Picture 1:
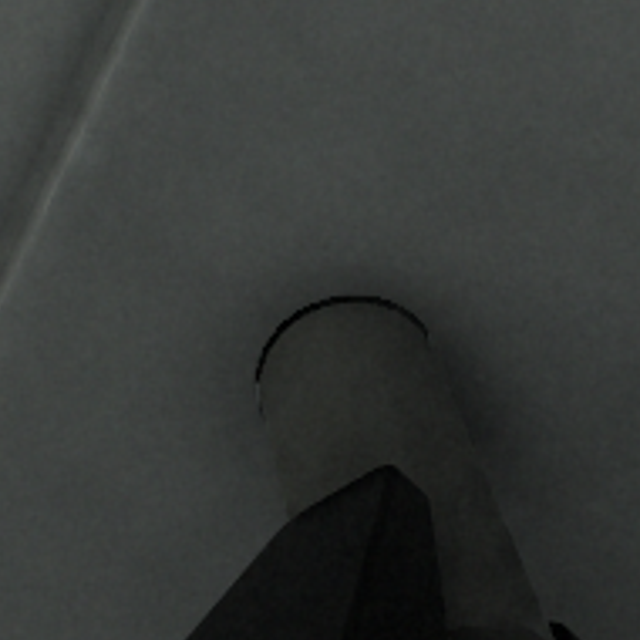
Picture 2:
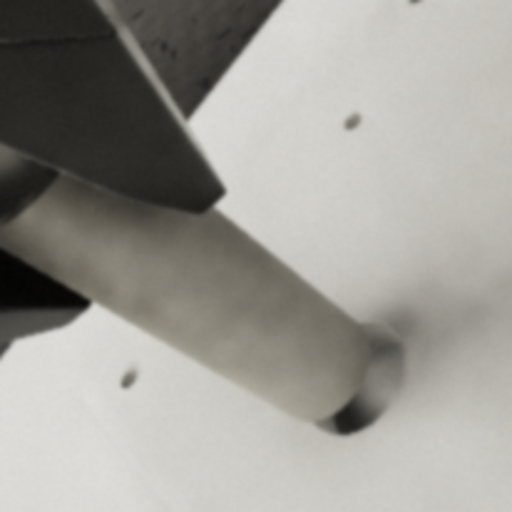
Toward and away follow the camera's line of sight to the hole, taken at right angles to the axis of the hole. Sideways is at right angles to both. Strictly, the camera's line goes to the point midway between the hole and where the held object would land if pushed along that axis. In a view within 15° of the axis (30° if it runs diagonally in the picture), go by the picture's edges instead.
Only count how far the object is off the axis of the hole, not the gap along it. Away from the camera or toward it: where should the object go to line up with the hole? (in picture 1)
Away from it
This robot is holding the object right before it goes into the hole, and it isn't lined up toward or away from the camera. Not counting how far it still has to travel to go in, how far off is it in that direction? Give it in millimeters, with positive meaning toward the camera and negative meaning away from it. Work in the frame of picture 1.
+2.2 mm
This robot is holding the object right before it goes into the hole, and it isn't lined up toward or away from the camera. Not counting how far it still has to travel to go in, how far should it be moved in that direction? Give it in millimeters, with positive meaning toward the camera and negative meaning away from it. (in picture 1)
-2.2 mm
